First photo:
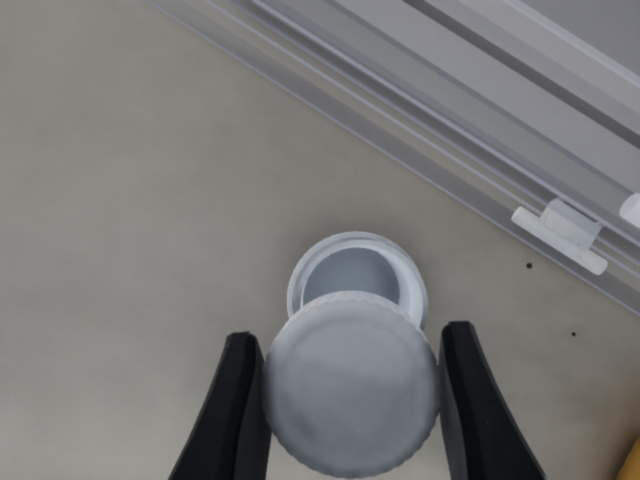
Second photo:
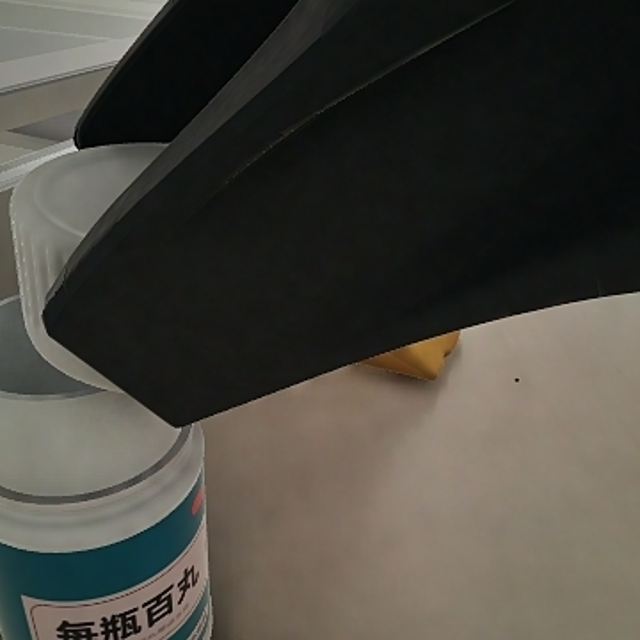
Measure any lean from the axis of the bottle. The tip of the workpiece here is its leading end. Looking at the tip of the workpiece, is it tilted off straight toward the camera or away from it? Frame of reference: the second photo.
Away
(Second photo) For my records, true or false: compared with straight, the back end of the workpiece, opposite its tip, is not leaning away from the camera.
True
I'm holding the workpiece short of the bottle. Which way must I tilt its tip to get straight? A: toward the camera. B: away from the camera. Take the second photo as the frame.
A
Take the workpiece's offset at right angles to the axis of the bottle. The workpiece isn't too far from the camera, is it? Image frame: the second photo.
No, it isn't.
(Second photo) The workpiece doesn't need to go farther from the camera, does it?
Yes, it does.
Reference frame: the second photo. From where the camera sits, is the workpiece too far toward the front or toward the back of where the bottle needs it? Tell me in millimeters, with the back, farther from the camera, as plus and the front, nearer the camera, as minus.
-4.7 mm
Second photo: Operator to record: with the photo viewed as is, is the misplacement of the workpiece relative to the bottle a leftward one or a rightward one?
Rightward
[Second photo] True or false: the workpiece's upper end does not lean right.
false
